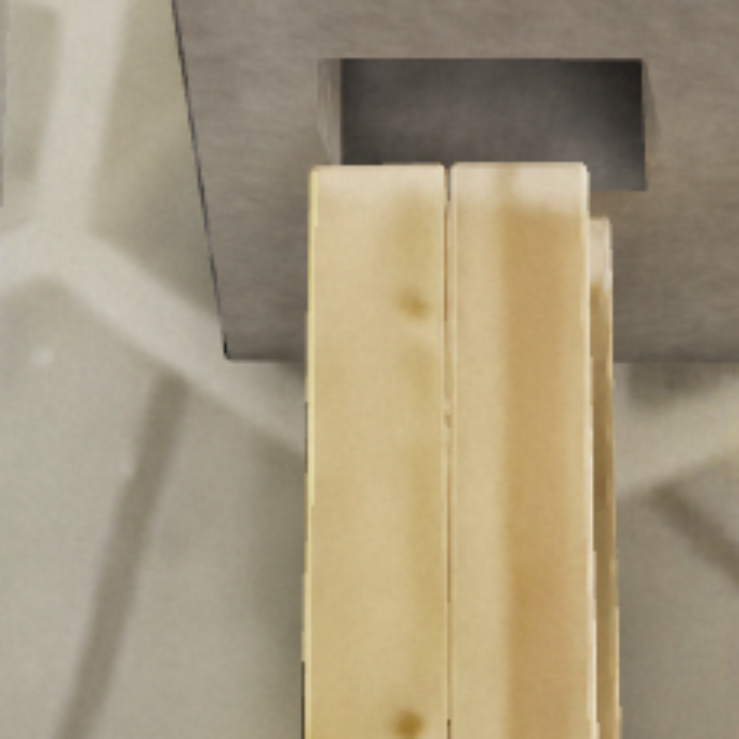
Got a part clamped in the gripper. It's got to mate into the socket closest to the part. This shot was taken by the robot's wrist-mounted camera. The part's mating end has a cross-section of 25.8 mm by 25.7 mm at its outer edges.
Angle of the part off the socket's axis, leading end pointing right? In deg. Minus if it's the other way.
0
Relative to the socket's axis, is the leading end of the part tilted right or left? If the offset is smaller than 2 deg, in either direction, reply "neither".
neither
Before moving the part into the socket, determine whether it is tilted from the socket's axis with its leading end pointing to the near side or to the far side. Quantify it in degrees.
near side, 1 deg
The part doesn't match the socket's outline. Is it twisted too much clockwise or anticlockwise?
anticlockwise
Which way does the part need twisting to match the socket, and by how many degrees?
Clockwise, 3°
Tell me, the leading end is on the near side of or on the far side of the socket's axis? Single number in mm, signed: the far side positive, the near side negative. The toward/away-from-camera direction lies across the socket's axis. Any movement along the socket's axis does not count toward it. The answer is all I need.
+13
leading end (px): (463, 211)
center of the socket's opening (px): (489, 128)
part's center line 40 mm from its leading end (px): (466, 667)
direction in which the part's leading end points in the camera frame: [0.01, -0.92, 0.39]
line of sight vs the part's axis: 70 deg
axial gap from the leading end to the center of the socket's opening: 3 mm
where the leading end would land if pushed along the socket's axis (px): (463, 183)
